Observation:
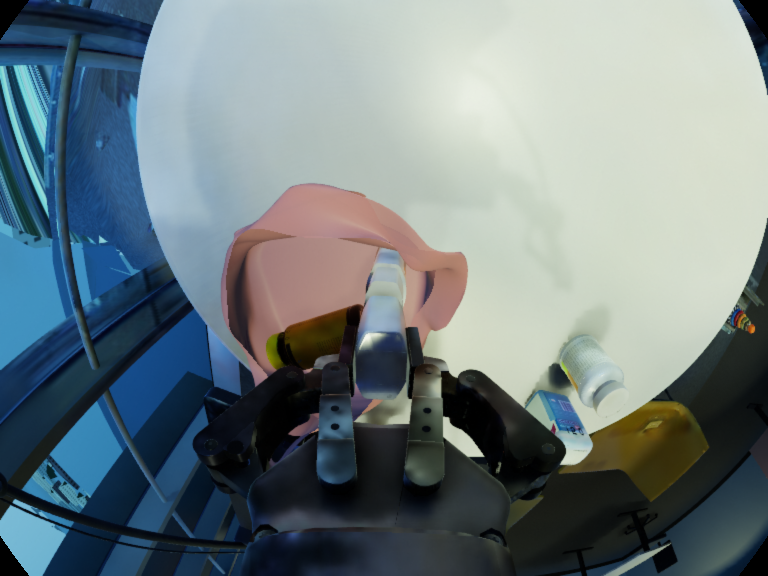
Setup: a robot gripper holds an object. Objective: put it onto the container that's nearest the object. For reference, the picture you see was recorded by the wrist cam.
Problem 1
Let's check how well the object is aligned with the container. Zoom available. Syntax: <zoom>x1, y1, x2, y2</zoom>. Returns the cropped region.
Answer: <zoom>310, 220, 460, 370</zoom>
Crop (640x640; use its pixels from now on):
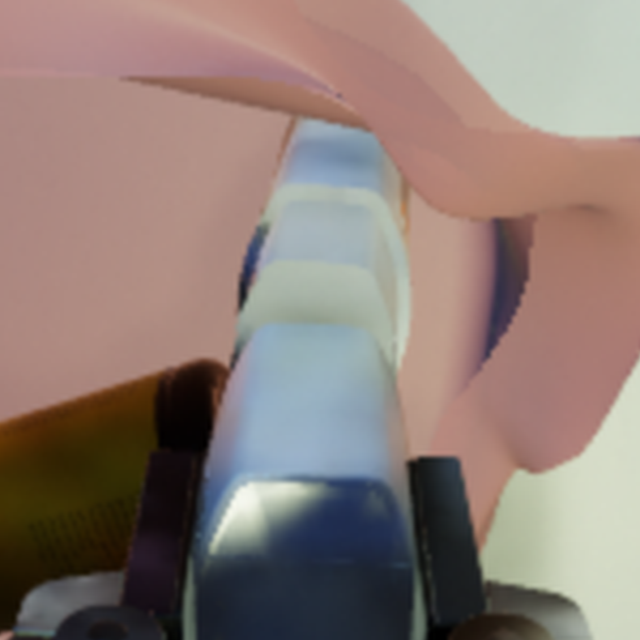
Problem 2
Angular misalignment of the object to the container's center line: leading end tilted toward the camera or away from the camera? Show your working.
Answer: If it were straight, the object would be seen about 31° from end-on
It's seen about 29° from end-on
Its tail end leans 31 - 29 = 2° toward the camera, so its leading end points away from the camera
So: away
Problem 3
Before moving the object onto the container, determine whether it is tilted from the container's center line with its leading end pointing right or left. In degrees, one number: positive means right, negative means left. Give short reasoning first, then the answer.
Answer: Leading end at (308, 460)
30 mm back along its center line: (304, 570)
If it were straight, that would be at (291, 573)
The difference has a component of 12.5 px right
At about 7.53 px/mm, that's 12.5 / 7.53 = 1.7 mm
Its tail end leans asin(1.7 / 30) = 3° that way, so its leading end points left
So: -3
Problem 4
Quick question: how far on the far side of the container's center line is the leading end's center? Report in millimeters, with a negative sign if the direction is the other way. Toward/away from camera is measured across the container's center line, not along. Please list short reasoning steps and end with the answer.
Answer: Leading end at (308, 460), container at (312, 385)
Gap along the axis ≈ 4.4 mm
Pushed straight on, it lands at (311, 445)
Its miss has a component of 60.1 px away from the camera
Scale that way ≈ 5.7 px/mm
Offset = 60.1 / 5.7 = 10.5 mm
So: 10.5
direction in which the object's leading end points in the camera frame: [0.01, -0.37, 0.93]
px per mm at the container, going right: 6.6
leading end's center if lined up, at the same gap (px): (310, 398)
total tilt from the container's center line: 4°
